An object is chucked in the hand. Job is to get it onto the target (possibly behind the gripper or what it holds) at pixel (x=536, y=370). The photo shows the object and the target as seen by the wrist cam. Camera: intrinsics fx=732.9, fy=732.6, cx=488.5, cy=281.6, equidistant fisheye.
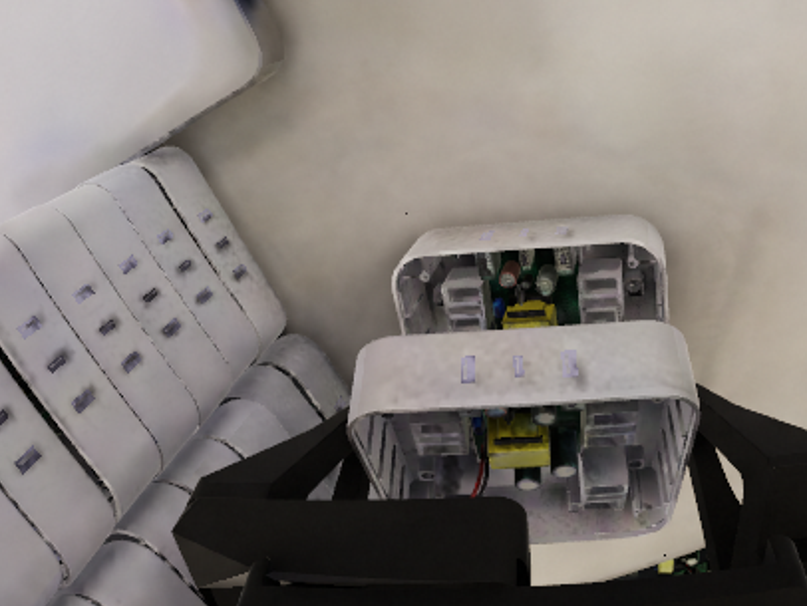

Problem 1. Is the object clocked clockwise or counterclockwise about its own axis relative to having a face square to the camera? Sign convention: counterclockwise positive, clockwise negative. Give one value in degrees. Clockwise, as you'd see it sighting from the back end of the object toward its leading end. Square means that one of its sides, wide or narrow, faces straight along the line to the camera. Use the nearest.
2
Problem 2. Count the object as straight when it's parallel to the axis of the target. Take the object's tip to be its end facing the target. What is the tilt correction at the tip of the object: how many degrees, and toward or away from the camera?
21° away from the camera
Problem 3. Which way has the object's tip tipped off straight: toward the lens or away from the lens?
Toward the lens, by 21°.
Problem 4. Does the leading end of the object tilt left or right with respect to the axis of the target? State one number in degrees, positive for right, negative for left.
-14
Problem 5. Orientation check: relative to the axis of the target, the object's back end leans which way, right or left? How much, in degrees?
14° right
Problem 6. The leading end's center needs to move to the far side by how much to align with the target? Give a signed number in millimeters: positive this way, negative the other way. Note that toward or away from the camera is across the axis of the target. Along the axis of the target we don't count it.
0.4
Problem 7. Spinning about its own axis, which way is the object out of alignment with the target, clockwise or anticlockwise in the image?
It's out clockwise.
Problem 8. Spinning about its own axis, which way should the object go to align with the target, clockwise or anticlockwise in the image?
It should go anticlockwise.
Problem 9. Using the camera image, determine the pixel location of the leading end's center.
(526, 418)
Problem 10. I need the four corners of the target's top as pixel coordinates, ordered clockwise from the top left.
(382, 254), (665, 234), (674, 471), (434, 474)
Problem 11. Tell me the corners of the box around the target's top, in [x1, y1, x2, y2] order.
[382, 234, 674, 474]
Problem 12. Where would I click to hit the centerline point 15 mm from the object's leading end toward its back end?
(528, 460)
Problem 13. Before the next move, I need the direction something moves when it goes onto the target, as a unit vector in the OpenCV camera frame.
[0.19, -0.42, 0.89]
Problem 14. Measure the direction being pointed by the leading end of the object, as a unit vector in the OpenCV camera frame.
[0.00, -0.74, 0.67]
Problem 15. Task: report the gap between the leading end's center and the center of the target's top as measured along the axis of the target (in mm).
29.9
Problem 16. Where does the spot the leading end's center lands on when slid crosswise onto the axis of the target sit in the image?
(524, 419)
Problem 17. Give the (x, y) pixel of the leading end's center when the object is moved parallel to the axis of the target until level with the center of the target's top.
(539, 369)
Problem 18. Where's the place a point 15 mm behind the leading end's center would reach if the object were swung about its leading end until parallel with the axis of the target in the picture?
(519, 447)
